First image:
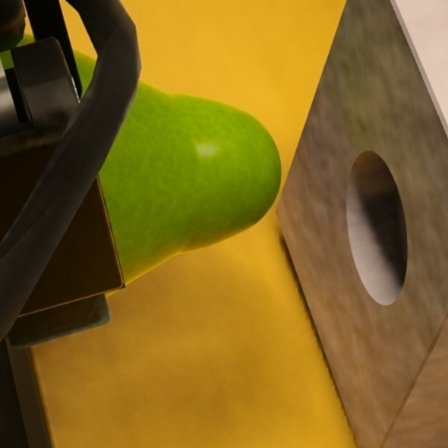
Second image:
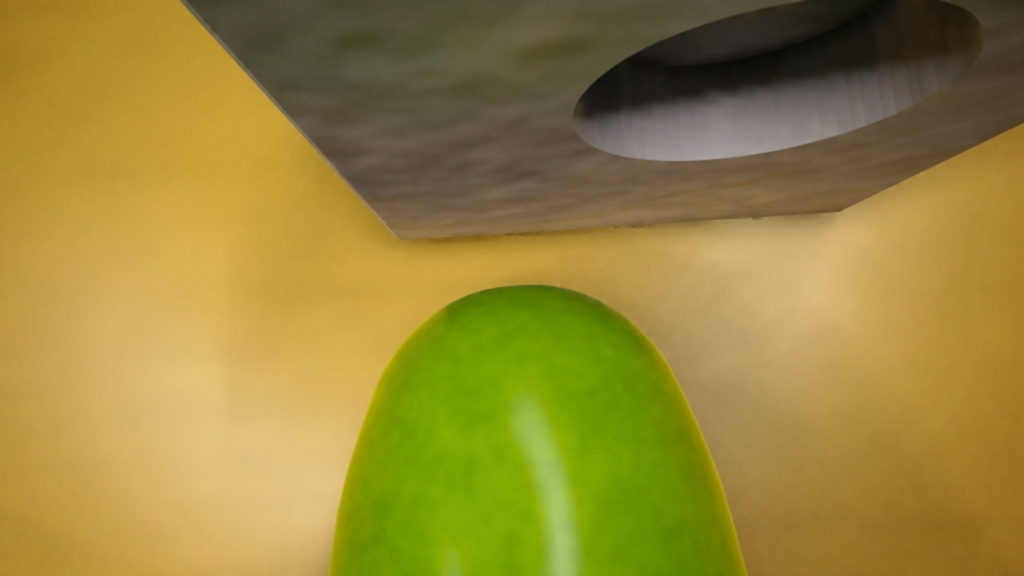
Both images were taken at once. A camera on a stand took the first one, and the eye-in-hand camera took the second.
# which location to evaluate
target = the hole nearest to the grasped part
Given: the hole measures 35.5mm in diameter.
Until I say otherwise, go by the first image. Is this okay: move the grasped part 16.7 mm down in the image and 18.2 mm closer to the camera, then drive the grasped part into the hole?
No. Swing the grasped part's back end 3° down in the image and 4° farther from the camera, pivoting on its leading end. Then make that move, and push it straight in.
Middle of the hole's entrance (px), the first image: (375, 228)
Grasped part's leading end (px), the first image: (273, 168)
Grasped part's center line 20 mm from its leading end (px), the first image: (193, 172)
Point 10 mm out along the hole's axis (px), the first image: (335, 233)
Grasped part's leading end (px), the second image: (518, 293)
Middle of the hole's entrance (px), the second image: (757, 100)
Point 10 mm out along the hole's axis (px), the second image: (768, 202)
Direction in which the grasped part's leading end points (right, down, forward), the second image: [-0.06, -0.97, 0.21]
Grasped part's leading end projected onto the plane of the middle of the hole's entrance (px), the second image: (507, 138)
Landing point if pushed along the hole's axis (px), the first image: (338, 160)
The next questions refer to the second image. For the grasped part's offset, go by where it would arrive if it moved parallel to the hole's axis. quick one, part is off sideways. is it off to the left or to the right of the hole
to the left
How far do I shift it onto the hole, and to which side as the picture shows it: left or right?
24.7 mm to the right
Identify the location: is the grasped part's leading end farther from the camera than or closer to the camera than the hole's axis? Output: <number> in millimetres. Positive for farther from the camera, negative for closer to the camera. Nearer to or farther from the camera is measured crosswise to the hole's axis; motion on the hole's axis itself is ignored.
0.8
